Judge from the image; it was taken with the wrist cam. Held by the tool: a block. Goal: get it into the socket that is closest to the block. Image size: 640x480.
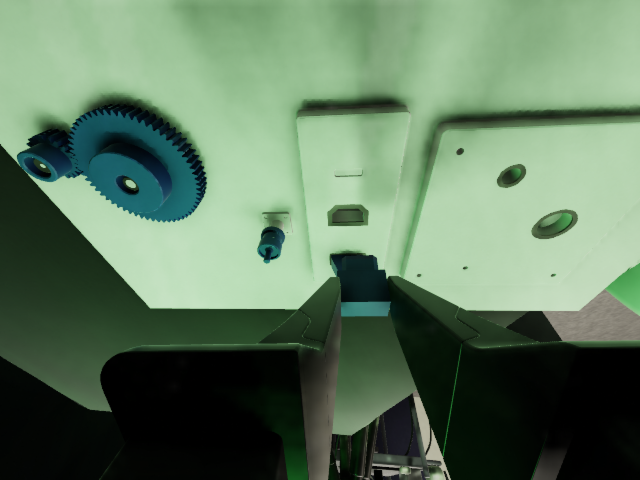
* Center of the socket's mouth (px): (348, 215)
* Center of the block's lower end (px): (359, 260)
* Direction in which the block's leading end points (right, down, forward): [0.04, -0.72, 0.70]
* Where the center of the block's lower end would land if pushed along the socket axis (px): (354, 218)

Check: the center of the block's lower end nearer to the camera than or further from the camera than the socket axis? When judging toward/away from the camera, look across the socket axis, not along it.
Further

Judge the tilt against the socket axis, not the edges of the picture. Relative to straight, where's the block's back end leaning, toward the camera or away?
It's leaning away from the camera.

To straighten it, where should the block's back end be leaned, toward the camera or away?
It should be leaned toward the camera.

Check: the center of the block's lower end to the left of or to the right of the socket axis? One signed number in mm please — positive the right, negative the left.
3.8

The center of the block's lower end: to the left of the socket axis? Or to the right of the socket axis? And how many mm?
3.8 mm right
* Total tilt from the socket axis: 3°
